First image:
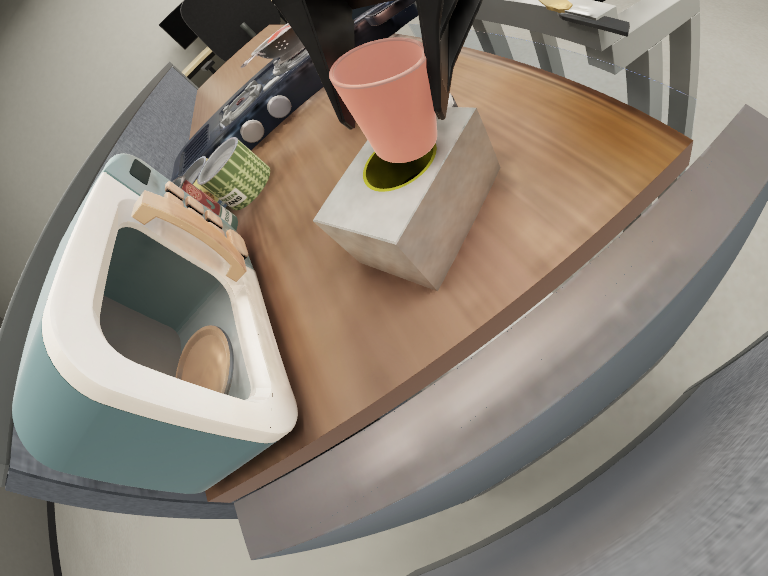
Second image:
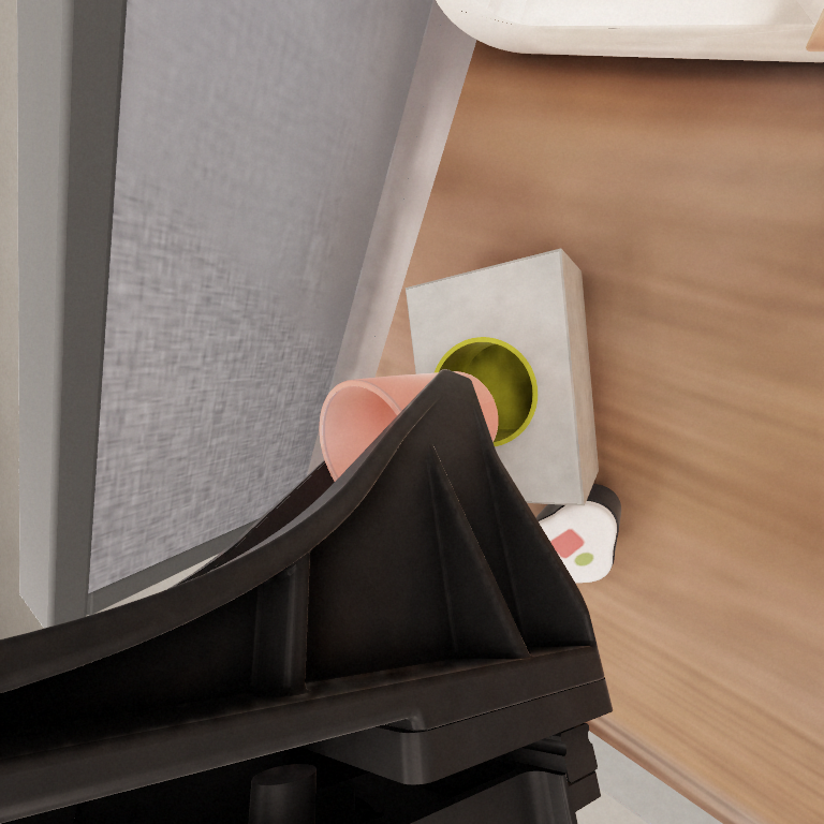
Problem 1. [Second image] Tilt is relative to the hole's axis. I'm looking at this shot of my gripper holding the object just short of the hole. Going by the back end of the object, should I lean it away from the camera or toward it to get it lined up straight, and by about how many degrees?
Toward the camera, 13°
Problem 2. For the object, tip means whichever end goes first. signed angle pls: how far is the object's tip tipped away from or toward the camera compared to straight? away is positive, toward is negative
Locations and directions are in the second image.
-13°
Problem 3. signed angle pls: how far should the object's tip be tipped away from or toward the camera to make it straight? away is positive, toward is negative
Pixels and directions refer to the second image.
+13°
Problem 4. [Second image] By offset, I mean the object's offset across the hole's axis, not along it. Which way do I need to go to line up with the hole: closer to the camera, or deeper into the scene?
Closer to the camera.
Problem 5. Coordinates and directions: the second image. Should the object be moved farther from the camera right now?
No
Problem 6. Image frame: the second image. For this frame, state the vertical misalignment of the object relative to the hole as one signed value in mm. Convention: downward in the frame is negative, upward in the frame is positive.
-5.2 mm
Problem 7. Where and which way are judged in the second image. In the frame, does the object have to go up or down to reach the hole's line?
It has to go up in the frame.
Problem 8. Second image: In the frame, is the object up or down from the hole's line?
It's down from the line in the frame.
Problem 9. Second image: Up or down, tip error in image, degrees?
Up 2°
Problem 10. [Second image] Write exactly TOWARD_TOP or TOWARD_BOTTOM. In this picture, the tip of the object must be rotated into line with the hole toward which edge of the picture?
TOWARD_BOTTOM
